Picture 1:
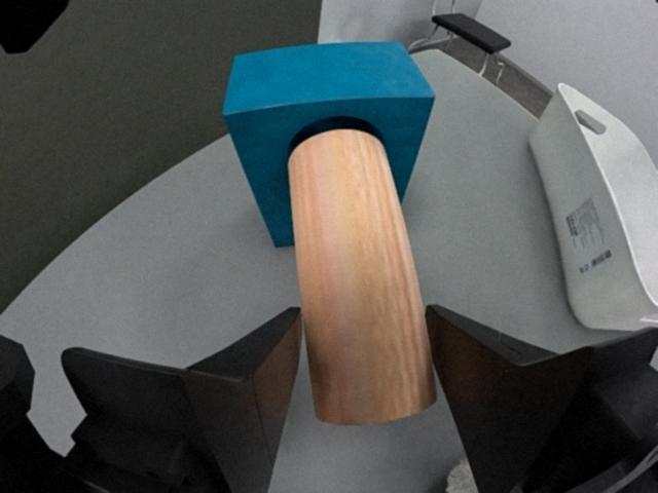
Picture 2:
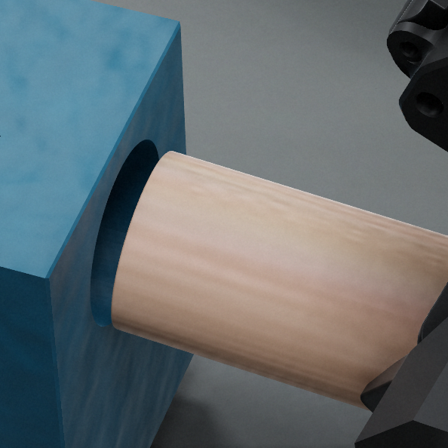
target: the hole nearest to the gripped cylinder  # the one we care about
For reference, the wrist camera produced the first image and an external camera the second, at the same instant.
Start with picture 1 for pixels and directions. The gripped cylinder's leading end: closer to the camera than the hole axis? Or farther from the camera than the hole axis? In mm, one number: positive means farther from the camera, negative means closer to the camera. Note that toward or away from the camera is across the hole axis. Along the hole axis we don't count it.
0
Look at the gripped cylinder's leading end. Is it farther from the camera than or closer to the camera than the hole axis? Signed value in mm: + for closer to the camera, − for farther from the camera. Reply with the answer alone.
0
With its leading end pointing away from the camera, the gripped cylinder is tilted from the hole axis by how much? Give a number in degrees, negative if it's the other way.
-5
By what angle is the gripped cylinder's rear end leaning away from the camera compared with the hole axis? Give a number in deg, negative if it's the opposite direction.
5
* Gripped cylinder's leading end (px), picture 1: (337, 161)
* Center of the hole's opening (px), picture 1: (336, 154)
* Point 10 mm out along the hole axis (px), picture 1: (339, 170)
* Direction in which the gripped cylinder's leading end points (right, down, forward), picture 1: [-0.13, -0.93, 0.34]
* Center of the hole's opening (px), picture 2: (125, 233)
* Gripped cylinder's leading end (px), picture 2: (143, 239)
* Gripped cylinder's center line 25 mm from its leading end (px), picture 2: (244, 271)
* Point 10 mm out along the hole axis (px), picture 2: (165, 243)
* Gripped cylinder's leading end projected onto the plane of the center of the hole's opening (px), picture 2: (125, 234)
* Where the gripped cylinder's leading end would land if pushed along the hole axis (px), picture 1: (335, 154)
